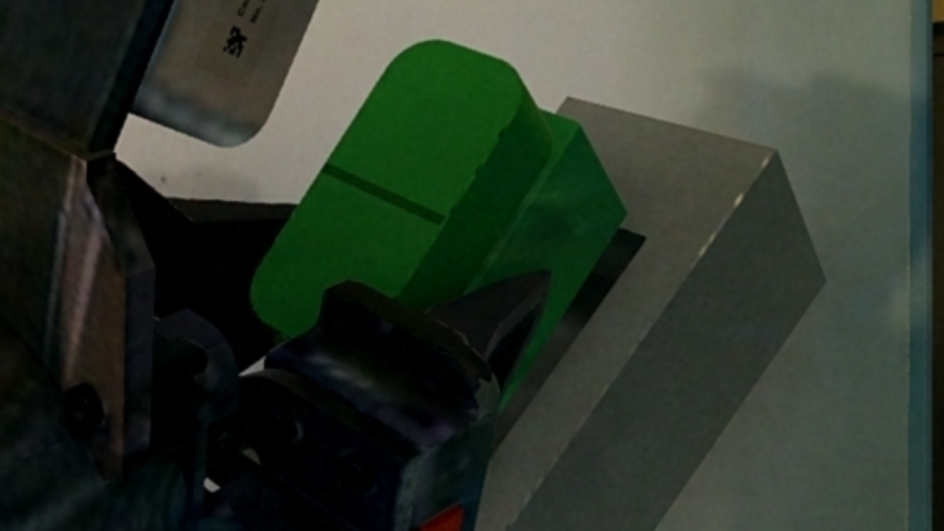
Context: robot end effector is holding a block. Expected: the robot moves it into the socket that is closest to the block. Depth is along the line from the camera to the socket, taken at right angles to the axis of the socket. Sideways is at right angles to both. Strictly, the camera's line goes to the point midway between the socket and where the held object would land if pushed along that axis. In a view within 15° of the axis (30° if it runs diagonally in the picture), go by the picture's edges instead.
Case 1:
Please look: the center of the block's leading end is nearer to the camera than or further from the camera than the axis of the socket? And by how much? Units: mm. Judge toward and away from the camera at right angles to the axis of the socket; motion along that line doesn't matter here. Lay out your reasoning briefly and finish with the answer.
Leading end at (484, 309), socket at (501, 331)
Gap along the axis ≈ 8.9 mm
Pushed straight in, it lands at (500, 330)
Its miss has a component of 1.0 px further from the camera
Scale that way ≈ 3.73 px/mm
Offset = 1.0 / 3.73 = 0.3 mm
So: 0.3 mm further
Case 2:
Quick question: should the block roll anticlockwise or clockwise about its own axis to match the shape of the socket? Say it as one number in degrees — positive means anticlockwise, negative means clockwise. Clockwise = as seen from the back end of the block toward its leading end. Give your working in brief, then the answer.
Across its leading end, its midline runs from (405, 433) to (564, 185)
Matched to the socket, that would run from (405, 433) to (563, 185)
So it's rolled about 0°
So: 0
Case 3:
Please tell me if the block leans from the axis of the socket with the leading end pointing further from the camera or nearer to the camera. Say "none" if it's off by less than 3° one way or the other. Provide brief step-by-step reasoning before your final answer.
Leading end at (484, 309)
50 mm back along its center line: (395, 209)
If it were straight, that would be at (379, 170)
The difference has a component of 37.2 px nearer to the camera
At about 3.85 px/mm, that's 37.2 / 3.85 = 9.7 mm
Its back end leans asin(9.7 / 50) = 11° that way, so its leading end points further from the camera
So: further
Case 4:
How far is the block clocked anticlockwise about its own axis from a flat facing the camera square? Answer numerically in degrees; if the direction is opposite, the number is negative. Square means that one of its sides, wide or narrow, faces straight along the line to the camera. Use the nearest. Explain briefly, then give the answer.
Across its leading end, its midline runs from (405, 433) to (564, 185)
Square to the camera, that would run from (372, 403) to (602, 209)
So it's rolled about 19° anticlockwise
So: 19
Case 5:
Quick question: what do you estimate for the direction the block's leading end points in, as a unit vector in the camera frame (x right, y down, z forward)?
[0.52, 0.35, 0.78]
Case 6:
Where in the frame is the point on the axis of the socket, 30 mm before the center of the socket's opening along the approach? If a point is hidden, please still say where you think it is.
(444, 256)
